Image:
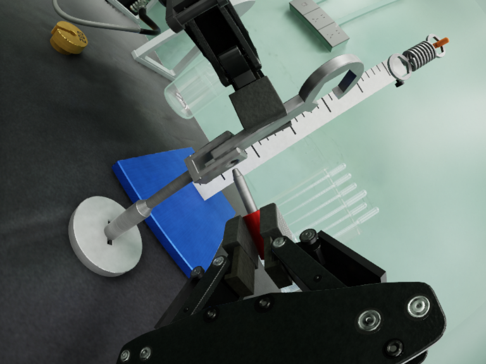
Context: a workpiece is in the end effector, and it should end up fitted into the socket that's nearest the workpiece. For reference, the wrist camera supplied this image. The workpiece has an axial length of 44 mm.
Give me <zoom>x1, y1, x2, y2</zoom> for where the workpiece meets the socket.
<zoom>190, 130, 290, 230</zoom>
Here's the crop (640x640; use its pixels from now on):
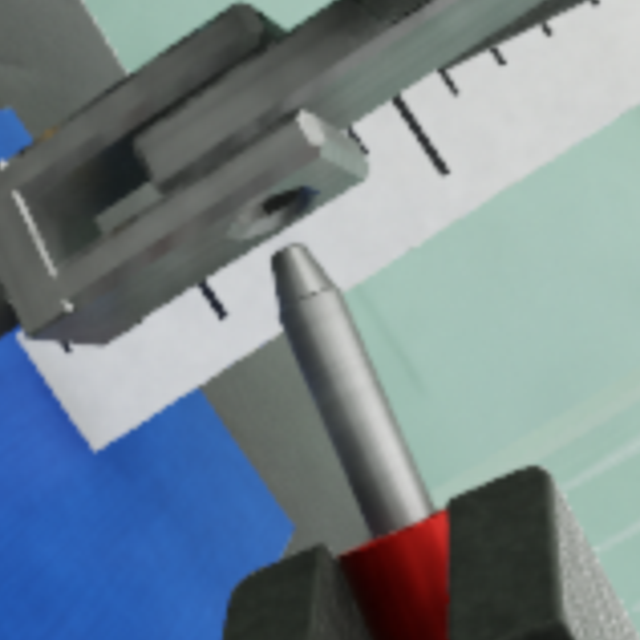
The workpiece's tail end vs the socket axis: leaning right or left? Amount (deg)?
left, 4°
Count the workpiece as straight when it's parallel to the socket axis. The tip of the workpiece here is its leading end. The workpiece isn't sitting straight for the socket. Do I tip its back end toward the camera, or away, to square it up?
Toward
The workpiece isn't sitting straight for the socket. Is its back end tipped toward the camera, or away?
Away
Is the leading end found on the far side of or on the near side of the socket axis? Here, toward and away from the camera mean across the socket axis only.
far side
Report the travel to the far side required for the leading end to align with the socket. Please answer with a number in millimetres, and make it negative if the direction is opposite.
-2.5
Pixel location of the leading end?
(286, 248)
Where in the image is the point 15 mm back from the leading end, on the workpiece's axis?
(367, 439)
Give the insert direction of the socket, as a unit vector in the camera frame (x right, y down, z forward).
[-0.46, -0.87, 0.21]
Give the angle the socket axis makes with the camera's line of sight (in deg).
72°
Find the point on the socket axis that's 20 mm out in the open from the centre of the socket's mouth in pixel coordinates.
(402, 460)
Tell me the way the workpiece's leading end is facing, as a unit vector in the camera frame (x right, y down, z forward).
[-0.39, -0.91, 0.12]
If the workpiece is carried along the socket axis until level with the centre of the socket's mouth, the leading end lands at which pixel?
(272, 223)
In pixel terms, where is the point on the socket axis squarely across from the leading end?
(285, 238)
